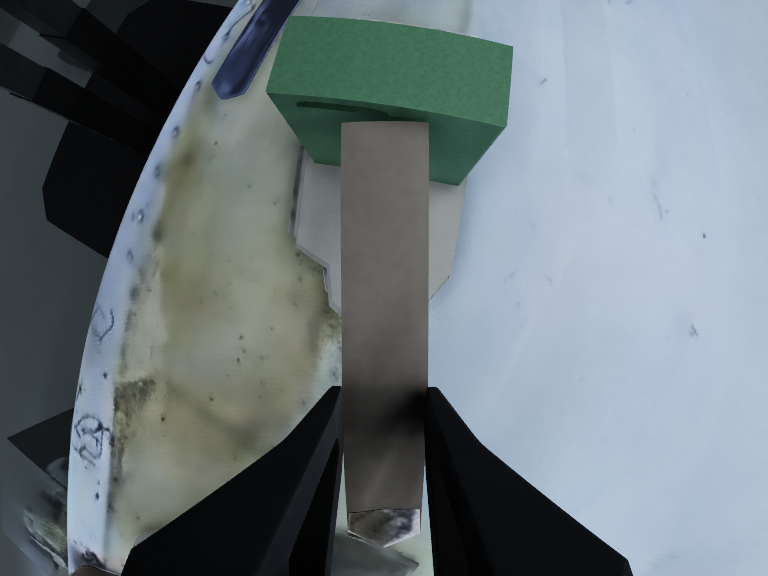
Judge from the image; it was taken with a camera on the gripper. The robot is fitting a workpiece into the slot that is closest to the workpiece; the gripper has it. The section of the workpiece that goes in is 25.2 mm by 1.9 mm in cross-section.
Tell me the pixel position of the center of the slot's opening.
(340, 107)
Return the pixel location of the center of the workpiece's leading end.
(385, 122)
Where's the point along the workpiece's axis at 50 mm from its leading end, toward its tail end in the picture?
(384, 295)
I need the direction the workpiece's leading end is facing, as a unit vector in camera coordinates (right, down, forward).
[0.00, -1.00, -0.06]
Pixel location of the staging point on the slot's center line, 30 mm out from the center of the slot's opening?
(320, 204)
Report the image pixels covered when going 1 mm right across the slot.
3.4
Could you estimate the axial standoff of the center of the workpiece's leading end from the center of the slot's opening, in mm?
2.9 mm
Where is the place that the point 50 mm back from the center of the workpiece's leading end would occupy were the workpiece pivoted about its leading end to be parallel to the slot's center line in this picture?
(354, 293)
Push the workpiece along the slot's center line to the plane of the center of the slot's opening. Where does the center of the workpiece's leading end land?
(386, 113)
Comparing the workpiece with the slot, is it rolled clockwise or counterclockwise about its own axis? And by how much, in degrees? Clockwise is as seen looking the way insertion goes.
0 degrees
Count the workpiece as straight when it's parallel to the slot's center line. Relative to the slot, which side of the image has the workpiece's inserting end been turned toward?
Left
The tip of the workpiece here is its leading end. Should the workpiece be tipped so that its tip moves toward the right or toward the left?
Its tip should move toward the right.
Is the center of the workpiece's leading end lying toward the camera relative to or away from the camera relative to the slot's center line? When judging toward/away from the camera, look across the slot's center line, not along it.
toward
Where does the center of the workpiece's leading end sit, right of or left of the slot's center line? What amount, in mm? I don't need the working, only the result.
right, 13.6 mm
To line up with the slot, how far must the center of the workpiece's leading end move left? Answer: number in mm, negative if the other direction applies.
13.6
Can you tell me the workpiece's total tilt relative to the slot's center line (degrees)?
10 degrees
